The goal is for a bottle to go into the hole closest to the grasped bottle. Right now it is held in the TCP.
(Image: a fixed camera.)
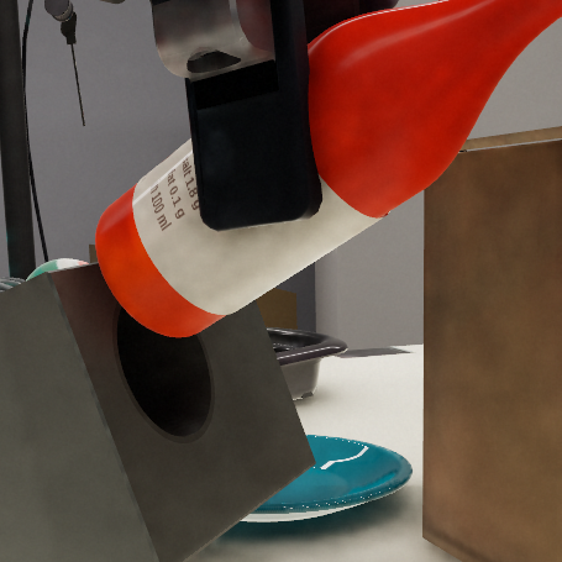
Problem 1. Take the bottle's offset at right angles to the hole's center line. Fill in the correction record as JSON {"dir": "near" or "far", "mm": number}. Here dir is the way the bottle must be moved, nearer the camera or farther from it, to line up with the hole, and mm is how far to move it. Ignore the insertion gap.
{"dir": "far", "mm": 3.4}
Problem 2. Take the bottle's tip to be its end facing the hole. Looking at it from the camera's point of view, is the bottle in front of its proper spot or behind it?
front
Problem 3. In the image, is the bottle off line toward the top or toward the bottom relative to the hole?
Toward the top
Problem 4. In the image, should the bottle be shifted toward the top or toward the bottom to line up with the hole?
Toward the bottom
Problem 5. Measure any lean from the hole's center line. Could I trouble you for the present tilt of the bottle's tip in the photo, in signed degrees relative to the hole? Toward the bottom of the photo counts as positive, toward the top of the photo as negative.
+10°
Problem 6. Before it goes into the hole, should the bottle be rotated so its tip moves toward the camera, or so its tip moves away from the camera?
It should be rotated so its tip moves toward the camera.
